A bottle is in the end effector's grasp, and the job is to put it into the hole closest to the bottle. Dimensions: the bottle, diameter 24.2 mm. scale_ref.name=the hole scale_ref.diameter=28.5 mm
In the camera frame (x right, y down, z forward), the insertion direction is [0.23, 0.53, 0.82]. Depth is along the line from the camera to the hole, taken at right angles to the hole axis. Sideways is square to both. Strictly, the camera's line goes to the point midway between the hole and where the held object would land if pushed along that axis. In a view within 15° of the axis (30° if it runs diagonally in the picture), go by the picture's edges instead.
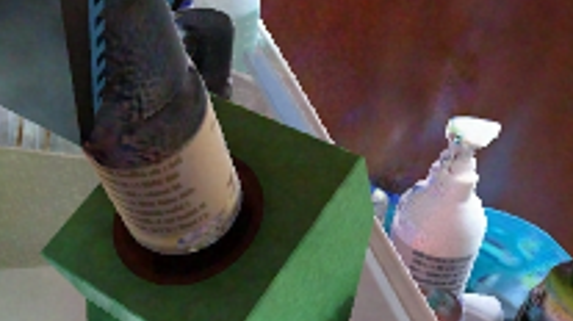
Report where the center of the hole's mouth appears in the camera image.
(186, 213)
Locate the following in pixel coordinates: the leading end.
(184, 205)
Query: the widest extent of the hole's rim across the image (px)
138 px
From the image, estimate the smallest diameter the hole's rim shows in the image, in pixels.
110 px
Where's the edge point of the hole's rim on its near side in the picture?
(217, 263)
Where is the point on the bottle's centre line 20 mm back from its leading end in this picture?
(157, 148)
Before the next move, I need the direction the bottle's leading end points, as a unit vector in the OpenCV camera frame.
[0.15, 0.53, 0.84]
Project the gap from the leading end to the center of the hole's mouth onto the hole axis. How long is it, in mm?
3 mm
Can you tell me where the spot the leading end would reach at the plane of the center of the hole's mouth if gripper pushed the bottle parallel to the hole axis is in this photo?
(189, 213)
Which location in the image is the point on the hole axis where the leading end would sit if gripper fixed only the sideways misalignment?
(182, 205)
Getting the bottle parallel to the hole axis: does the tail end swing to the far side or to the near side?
Far side
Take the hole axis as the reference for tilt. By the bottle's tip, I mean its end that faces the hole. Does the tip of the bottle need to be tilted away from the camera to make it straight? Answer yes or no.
no
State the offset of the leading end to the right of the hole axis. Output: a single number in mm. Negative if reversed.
0
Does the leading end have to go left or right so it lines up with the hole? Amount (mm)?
0 mm
